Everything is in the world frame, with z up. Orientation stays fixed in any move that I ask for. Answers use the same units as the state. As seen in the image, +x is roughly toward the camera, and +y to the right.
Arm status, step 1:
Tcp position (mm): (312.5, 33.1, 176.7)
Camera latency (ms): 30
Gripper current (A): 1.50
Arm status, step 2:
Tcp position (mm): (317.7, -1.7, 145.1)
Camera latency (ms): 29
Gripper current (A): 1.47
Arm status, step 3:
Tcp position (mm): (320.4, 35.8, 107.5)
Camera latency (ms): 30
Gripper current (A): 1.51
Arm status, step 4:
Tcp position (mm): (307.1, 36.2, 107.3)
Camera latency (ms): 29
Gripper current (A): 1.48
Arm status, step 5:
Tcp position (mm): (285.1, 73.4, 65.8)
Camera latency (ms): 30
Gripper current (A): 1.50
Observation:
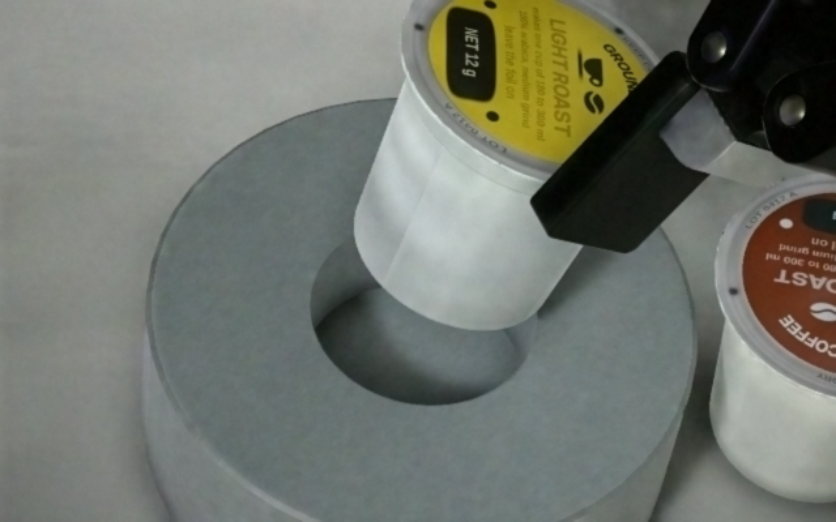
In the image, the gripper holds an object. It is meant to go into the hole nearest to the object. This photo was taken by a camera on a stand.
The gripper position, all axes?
(285.1, 73.4, 65.8)
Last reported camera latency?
30 ms
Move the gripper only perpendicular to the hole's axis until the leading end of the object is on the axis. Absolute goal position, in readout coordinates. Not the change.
(290.8, 70.1, 65.8)
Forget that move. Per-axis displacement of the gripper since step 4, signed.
(-22.0, 37.2, -41.5)
